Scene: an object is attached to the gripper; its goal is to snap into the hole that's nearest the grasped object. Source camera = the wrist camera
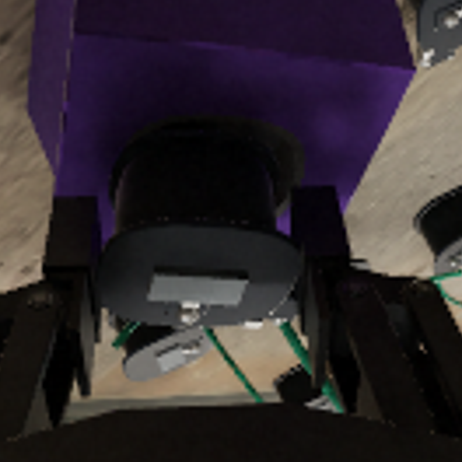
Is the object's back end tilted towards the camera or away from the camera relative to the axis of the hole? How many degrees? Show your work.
Leading end at (193, 181)
30 mm back along its center line: (198, 325)
If it were straight, that would be at (199, 320)
The difference has a component of 5.0 px away from the camera
At about 2.99 px/mm, that's 5.0 / 2.99 = 1.7 mm
Its back end leans asin(1.7 / 30) = 3° that way, so its leading end points towards the camera
Answer: 3° away
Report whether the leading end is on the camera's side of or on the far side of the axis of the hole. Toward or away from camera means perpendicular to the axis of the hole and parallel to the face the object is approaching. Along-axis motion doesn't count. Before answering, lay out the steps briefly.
Leading end at (193, 181), hole at (209, 178)
Gap along the axis ≈ 2.1 mm
Pushed straight in, it lands at (192, 173)
Its miss has a component of 6.7 px towards the camera
Scale that way ≈ 3.36 px/mm
Offset = 6.7 / 3.36 = 2.0 mm
Answer: Camera's side
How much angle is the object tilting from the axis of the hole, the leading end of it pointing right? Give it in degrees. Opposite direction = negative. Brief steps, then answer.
Leading end at (193, 181)
30 mm back along its center line: (198, 325)
If it were straight, that would be at (199, 320)
The difference has a component of 1.3 px left
At about 5.93 px/mm, that's 1.3 / 5.93 = 0.2 mm
Its back end leans asin(0.2 / 30) = 0° that way
Answer: 0
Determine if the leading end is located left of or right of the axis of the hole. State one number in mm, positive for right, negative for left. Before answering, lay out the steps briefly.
Leading end at (193, 181), hole at (209, 178)
Gap along the axis ≈ 2.1 mm
Pushed straight in, it lands at (192, 173)
Its miss has a component of 16.7 px left
Scale that way ≈ 5.29 px/mm
Offset = 16.7 / 5.29 = 3.2 mm
Answer: -3.2
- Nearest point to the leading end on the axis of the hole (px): (210, 187)
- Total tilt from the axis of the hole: 3°
